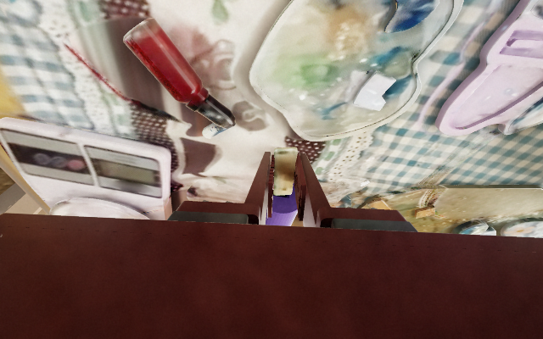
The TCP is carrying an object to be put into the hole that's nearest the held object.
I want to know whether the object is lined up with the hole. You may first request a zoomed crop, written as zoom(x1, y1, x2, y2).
zoom(250, 130, 350, 230)
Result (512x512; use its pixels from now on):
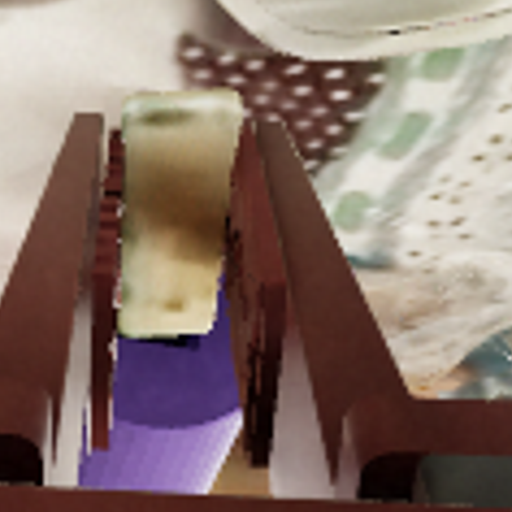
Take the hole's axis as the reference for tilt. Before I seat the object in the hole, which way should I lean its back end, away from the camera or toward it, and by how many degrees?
Toward the camera, by 6 degrees.
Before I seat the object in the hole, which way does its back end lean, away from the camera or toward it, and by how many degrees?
Away from the camera, by 6 degrees.
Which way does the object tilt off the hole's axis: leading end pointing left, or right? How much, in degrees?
Right, 13°
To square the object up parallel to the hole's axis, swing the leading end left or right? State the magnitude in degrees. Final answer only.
Left, 13°
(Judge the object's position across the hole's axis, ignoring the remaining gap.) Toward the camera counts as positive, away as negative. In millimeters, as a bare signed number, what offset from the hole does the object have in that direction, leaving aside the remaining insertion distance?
8.4
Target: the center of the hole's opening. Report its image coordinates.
[149, 326]
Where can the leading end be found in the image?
[163, 329]
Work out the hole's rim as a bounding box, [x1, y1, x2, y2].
[97, 302, 200, 351]
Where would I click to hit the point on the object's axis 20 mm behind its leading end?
[170, 214]
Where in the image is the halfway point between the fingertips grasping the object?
[174, 198]
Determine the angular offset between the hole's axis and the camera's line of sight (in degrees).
41°
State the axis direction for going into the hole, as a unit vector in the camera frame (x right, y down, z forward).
[-0.20, 0.70, 0.68]
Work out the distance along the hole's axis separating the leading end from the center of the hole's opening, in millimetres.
9.9 mm
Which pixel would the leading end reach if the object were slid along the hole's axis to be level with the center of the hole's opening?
[147, 371]
